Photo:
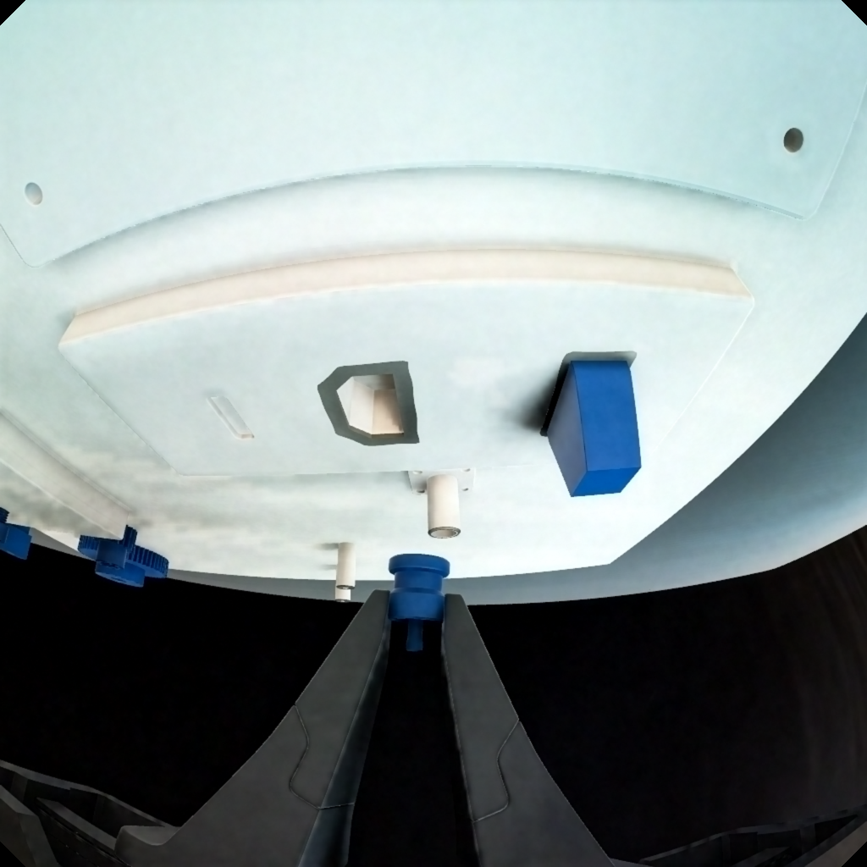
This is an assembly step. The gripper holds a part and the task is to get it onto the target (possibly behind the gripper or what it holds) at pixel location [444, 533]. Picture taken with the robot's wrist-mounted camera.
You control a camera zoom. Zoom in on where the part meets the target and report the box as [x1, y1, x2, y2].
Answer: [340, 510, 520, 690]
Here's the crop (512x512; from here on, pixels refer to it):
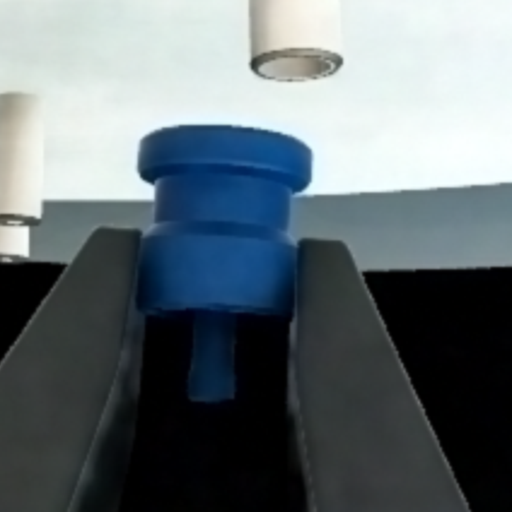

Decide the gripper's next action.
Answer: Tilt the part's rear end 4 deg to the right, pivoting on its leading end. Shift the part 6.3 mm to the right and 4.1 mm away from the viewer. Then guide it straight on.

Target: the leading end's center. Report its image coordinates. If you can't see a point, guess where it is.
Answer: (226, 144)

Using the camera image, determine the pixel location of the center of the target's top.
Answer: (296, 68)

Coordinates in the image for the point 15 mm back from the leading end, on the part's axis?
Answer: (215, 318)

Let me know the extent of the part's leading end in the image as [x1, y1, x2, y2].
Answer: [139, 121, 313, 164]

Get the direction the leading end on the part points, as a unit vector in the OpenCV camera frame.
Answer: [0.05, -0.85, 0.53]

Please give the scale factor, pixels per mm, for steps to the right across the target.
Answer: 11.1

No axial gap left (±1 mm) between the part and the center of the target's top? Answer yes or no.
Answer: no

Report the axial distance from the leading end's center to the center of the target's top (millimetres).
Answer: 8.0

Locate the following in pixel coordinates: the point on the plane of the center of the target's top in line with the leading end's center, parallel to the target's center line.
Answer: (224, 56)

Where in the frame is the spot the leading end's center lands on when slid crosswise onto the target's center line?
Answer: (300, 153)
